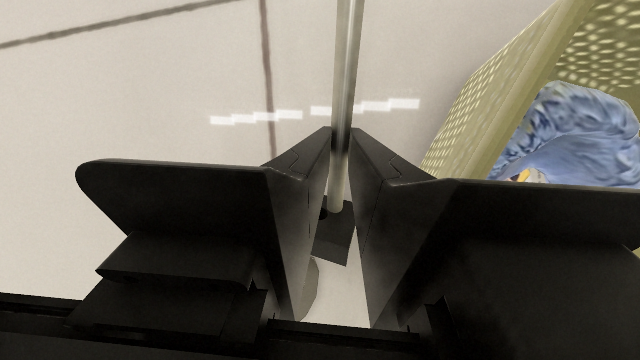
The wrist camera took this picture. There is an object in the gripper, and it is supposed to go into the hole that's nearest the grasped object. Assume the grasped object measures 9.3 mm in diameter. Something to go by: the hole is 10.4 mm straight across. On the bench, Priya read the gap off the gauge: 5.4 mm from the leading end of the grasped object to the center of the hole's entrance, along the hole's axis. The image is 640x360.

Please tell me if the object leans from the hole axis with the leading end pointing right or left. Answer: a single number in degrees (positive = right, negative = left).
-1
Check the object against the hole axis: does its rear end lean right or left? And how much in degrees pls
right, 1 degree
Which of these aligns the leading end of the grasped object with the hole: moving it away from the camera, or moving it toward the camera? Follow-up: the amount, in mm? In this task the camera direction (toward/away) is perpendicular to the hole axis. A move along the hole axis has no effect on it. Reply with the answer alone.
away, 0.3 mm
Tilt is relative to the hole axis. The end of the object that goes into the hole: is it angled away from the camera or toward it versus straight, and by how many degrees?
Toward the camera, 6°
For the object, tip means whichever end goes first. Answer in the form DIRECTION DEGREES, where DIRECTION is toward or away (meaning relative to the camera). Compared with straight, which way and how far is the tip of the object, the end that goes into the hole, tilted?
toward 6
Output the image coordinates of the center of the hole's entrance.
(319, 213)
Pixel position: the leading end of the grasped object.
(334, 208)
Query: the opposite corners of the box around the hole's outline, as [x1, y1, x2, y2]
[310, 207, 327, 220]
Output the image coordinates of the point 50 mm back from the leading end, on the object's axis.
(341, 124)
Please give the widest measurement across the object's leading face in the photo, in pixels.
16 px
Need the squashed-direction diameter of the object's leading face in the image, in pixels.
10 px
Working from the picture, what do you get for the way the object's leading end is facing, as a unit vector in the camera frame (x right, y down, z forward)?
[-0.02, 0.85, 0.53]
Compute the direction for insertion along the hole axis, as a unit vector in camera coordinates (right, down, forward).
[0.00, 0.78, 0.62]
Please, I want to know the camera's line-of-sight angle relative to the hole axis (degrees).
42 degrees
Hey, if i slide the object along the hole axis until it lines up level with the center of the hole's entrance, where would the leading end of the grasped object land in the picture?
(333, 214)
